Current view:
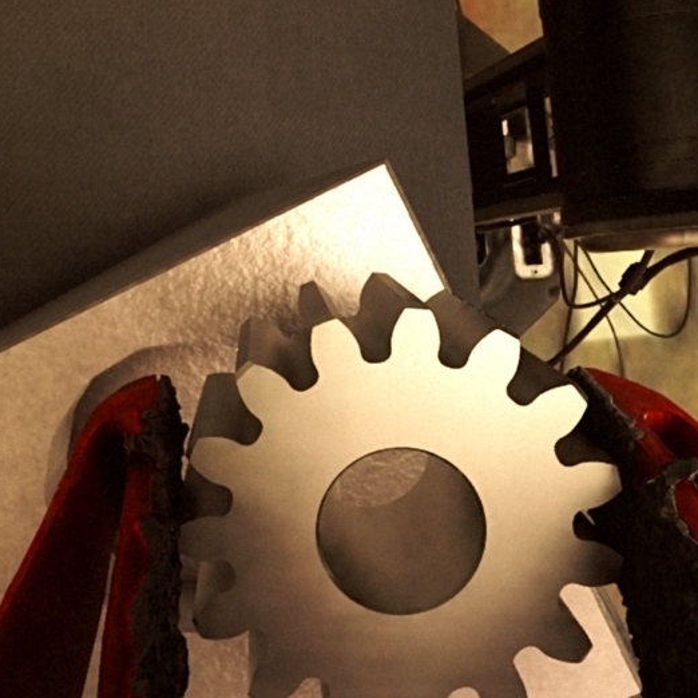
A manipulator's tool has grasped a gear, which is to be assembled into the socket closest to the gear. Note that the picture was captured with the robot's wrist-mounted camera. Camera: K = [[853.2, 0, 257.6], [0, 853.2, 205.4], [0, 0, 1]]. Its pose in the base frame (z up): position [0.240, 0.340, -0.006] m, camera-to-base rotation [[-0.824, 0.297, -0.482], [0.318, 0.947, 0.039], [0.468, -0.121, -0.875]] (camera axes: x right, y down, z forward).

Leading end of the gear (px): [366, 444]
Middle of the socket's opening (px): [193, 488]
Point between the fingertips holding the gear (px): [367, 420]
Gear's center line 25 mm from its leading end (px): [400, 530]
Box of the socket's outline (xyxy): [46, 341, 341, 633]
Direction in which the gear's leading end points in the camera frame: [0.00, -0.04, 1.00]
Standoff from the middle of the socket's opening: 25.4 mm
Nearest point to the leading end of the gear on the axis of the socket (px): [175, 564]
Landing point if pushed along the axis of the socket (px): [346, 390]
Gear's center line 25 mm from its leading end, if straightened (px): [398, 530]
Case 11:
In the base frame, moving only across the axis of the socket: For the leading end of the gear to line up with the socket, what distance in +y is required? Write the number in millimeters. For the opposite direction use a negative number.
6.8
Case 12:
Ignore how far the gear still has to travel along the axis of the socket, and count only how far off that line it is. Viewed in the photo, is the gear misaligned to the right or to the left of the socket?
Right
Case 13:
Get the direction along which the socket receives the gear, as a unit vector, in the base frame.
[-0.50, 0.01, -0.87]
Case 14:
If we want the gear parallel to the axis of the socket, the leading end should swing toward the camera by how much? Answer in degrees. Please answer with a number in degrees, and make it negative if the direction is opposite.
0
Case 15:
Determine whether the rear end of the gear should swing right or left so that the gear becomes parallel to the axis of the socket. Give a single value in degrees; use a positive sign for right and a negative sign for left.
0
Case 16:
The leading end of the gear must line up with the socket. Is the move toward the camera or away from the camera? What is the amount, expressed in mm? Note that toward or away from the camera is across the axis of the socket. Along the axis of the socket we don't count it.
Away, 14.6 mm
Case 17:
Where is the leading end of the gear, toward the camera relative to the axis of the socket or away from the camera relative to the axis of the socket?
Toward
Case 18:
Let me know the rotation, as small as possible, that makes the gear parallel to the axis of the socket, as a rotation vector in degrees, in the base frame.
[0, 0, 0]
